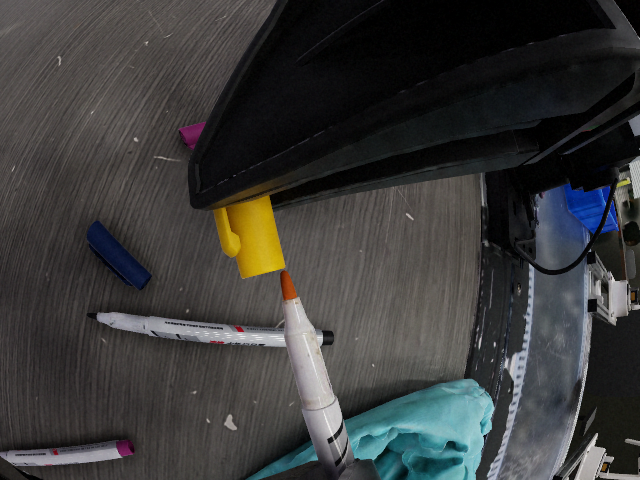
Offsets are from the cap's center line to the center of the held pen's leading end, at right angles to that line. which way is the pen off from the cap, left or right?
right
